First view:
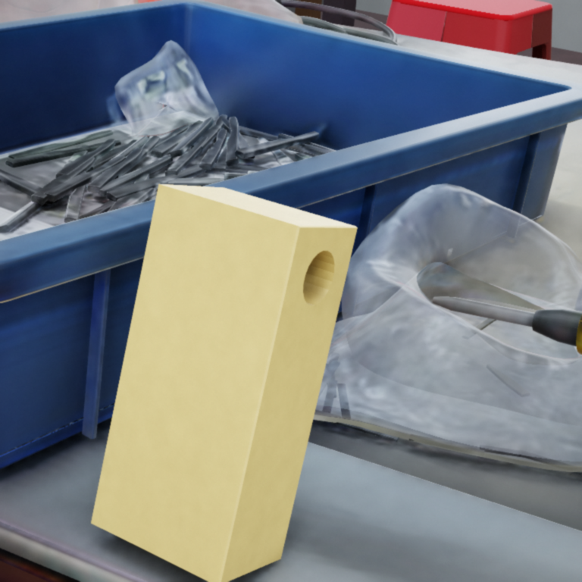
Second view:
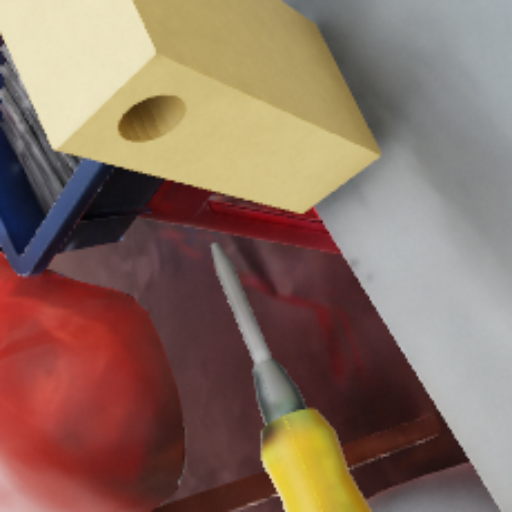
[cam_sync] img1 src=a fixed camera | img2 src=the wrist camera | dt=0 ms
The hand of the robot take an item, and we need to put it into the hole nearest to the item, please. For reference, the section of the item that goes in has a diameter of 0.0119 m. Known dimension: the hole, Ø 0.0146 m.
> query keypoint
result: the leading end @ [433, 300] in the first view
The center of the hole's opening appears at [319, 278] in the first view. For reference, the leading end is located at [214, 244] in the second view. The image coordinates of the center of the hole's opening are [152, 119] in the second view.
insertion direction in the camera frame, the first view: [-0.83, -0.28, 0.49]
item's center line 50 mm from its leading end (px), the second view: [314, 482]
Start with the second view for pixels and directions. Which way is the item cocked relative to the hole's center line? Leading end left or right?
right
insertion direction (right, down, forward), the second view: [-0.43, -0.89, 0.14]
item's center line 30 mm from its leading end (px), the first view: [551, 323]
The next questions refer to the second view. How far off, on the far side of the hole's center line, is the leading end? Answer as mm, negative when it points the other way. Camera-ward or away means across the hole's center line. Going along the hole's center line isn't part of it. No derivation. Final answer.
-4.0
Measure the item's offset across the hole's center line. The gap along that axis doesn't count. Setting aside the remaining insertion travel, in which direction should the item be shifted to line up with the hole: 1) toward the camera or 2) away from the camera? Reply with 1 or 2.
2
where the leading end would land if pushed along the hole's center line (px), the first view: [326, 266]
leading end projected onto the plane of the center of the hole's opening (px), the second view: [150, 107]
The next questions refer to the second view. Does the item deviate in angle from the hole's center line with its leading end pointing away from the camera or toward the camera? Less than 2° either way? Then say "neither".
away
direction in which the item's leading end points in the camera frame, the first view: [-0.85, -0.18, 0.50]
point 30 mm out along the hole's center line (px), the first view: [422, 311]
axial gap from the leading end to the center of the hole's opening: 31.2 mm
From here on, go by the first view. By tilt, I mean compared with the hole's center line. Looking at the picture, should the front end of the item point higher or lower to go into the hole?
higher
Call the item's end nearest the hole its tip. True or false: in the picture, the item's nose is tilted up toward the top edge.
False
